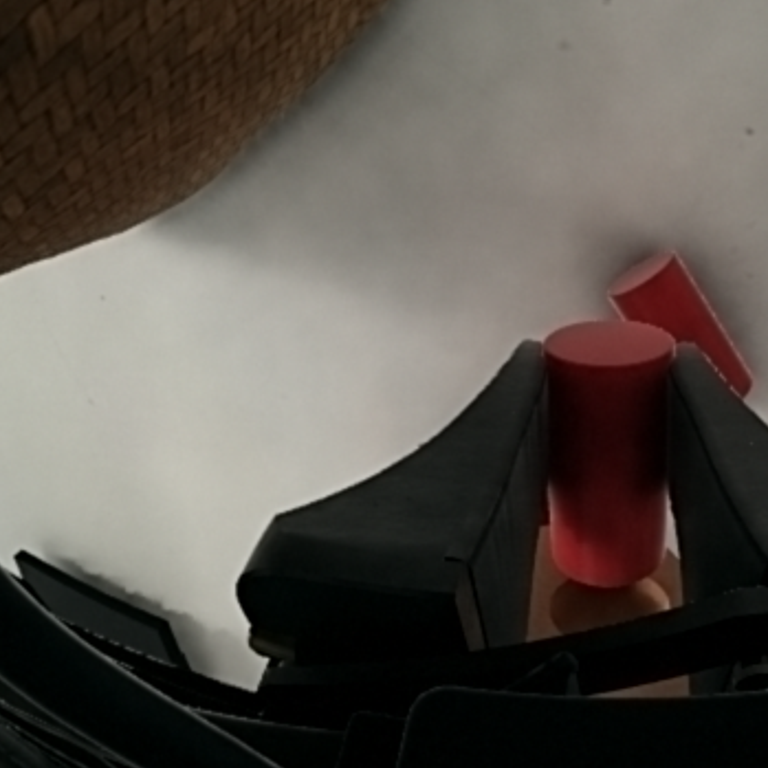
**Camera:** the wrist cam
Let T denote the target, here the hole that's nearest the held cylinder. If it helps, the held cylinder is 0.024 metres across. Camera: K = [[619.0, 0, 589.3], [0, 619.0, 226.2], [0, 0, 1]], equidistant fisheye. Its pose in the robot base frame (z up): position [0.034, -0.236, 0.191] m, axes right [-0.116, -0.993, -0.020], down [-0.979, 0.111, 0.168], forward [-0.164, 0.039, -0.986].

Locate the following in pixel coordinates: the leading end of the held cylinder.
(608, 550)

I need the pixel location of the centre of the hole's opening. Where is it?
(609, 606)

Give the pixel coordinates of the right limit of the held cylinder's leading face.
(665, 550)

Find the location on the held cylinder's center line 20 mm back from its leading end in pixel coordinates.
(609, 475)

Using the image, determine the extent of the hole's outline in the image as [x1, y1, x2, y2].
[548, 569, 669, 648]

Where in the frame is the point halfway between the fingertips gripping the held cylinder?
(608, 384)

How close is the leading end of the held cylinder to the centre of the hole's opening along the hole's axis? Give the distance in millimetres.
12 mm

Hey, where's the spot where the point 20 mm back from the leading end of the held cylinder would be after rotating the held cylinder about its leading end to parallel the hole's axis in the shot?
(609, 474)

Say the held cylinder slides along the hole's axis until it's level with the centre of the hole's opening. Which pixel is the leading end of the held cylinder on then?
(608, 591)

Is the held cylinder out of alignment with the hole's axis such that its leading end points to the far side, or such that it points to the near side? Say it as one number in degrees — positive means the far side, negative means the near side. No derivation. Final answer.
1

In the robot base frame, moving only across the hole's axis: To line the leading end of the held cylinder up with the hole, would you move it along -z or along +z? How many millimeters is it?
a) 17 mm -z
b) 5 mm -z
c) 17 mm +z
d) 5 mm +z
d

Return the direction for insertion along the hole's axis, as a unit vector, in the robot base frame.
[-0.99, 0.11, 0.00]

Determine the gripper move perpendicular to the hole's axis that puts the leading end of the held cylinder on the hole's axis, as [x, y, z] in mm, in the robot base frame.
[0.0, -0.2, 5.0]

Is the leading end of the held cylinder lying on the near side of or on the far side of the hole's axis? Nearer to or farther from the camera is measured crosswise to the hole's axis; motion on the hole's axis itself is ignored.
far side

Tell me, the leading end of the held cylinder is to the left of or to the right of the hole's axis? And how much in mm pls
0 mm

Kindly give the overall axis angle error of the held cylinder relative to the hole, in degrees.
1
